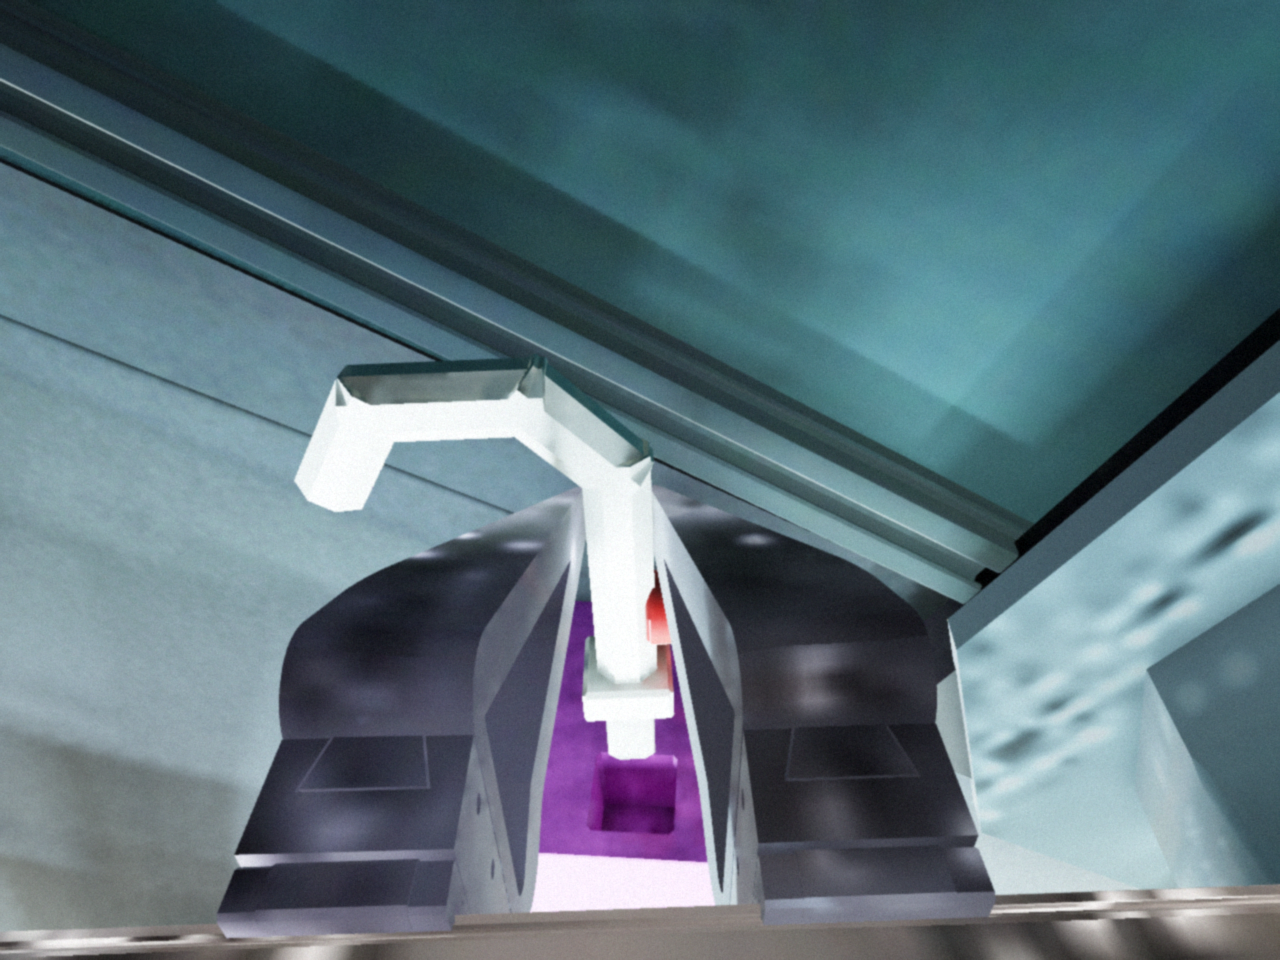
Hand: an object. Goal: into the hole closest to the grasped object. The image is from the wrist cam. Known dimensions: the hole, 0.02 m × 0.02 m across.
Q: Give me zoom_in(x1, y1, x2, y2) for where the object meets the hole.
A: zoom_in(380, 420, 860, 900)
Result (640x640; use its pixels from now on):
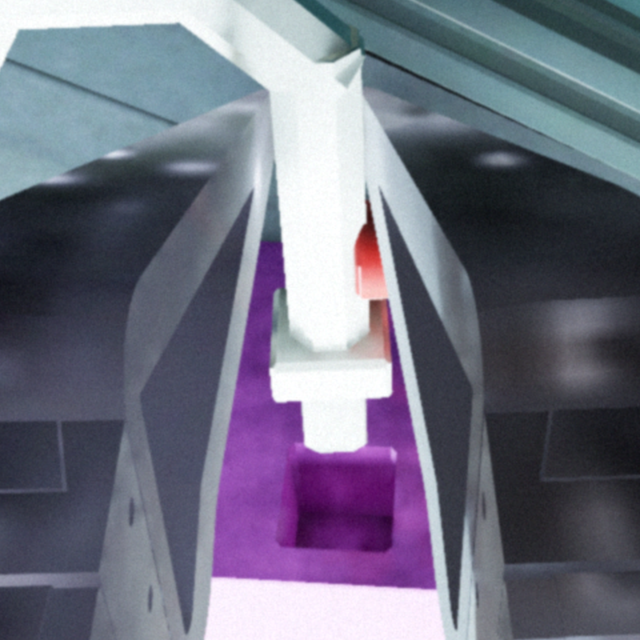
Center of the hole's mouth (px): (337, 495)
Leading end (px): (336, 437)
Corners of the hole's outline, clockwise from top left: (289, 442), (396, 447), (391, 552), (274, 546)
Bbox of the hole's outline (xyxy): [274, 442, 396, 552]
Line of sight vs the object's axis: 40°
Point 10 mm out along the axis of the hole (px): (334, 463)
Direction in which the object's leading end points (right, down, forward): [0.03, 0.86, 0.51]
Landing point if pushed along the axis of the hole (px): (342, 496)
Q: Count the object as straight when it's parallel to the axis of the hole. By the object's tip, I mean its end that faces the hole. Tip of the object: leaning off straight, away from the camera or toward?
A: Toward
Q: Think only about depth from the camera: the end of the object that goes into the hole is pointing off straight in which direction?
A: Toward the camera
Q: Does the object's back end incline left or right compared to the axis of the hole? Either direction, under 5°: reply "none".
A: none
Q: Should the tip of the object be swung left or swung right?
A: It should be swung right.
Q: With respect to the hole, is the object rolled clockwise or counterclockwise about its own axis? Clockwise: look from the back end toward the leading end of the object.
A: Counterclockwise
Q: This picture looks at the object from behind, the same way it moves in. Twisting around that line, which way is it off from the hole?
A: Counterclockwise.
